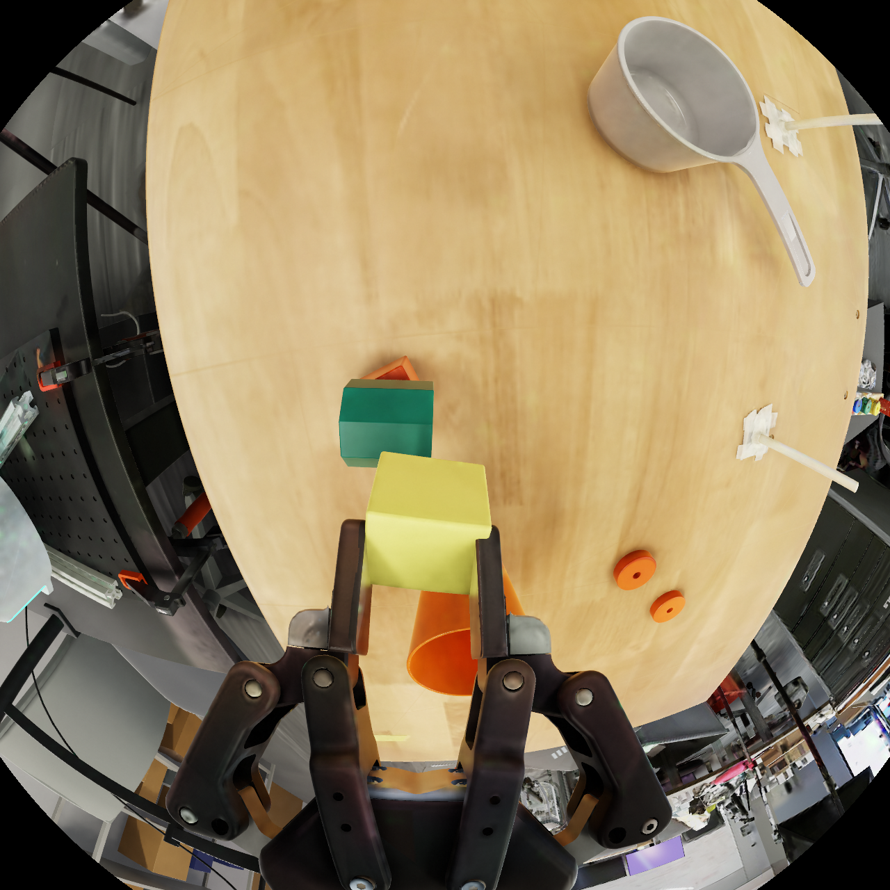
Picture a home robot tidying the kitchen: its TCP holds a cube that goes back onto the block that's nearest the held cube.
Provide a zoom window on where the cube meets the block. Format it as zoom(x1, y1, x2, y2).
zoom(260, 360, 560, 660)
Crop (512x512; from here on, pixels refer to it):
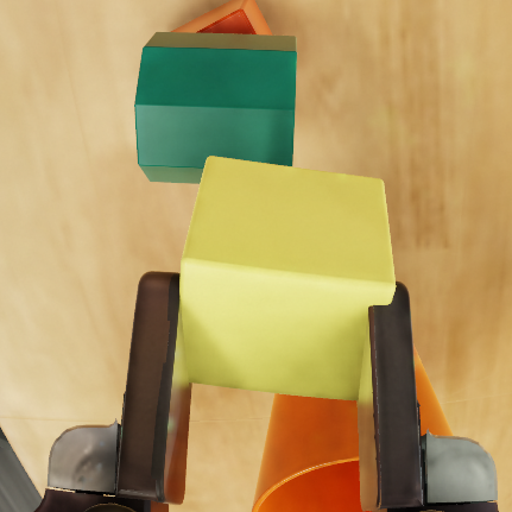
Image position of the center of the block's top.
[213, 139]
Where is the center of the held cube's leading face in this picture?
[285, 230]
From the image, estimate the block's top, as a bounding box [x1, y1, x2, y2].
[133, 101, 296, 175]
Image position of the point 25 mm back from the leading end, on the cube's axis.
[282, 312]
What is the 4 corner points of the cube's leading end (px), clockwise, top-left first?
[207, 152], [384, 176], [354, 297], [196, 278]
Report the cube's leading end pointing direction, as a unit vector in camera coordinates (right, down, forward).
[-0.02, -0.43, 0.90]
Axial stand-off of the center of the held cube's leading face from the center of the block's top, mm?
28.3 mm
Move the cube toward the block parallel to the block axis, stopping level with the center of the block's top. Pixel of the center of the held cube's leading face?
[286, 169]
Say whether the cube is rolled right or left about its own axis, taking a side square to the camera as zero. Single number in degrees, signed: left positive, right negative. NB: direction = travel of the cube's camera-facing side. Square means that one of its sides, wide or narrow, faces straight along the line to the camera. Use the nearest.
-6
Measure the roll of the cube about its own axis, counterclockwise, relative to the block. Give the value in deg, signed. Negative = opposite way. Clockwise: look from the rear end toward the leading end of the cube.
-5
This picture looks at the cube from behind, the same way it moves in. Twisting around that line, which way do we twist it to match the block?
Counterclockwise.
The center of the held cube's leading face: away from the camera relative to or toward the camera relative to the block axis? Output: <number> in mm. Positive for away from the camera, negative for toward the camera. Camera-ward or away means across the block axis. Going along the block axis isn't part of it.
+4.9
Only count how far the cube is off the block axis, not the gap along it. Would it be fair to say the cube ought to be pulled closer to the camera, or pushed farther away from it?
pulled
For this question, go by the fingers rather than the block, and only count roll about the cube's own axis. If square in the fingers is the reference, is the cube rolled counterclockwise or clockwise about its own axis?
clockwise
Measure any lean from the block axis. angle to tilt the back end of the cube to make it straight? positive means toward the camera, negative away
+2°
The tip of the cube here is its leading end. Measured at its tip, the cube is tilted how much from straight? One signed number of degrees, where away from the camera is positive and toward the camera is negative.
-2°
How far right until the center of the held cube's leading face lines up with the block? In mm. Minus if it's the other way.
-18.2
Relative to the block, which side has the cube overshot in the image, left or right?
Right
